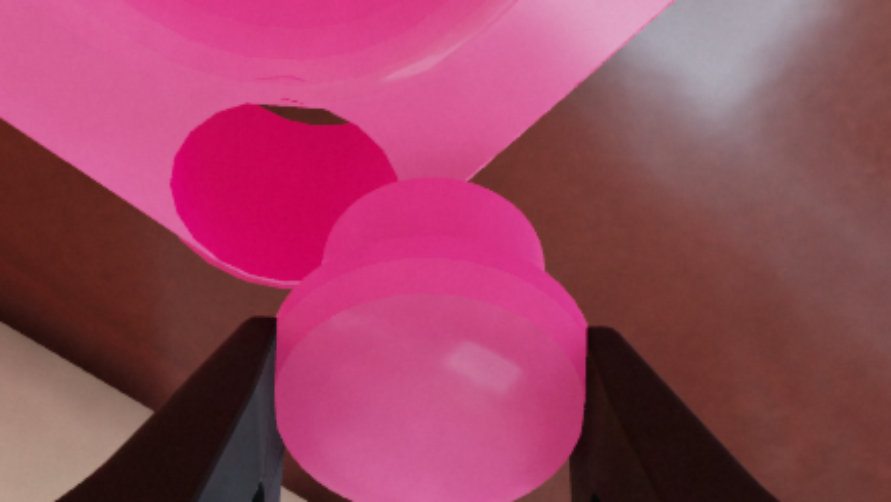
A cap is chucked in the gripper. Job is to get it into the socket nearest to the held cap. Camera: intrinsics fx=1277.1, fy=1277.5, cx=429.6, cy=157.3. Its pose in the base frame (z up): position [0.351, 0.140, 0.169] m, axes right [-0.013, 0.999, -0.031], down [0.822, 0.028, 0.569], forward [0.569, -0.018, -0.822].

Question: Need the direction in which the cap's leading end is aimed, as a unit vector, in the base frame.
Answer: [0.01, -0.01, -1.00]
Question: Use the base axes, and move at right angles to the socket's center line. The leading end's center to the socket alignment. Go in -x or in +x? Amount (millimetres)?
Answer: -x, 2 mm
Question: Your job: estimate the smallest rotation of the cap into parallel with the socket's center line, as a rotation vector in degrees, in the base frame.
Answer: [1, 1, 0]
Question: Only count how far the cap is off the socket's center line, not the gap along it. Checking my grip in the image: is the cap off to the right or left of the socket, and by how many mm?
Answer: Right, 16 mm
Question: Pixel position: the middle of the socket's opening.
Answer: [285, 194]
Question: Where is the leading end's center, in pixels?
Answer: [433, 267]
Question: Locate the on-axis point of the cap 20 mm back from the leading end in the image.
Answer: [429, 412]
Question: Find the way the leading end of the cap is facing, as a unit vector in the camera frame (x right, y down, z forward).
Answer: [0.02, -0.56, 0.83]
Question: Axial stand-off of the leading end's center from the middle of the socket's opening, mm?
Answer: 9 mm
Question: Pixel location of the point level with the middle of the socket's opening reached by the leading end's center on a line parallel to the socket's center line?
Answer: [435, 212]
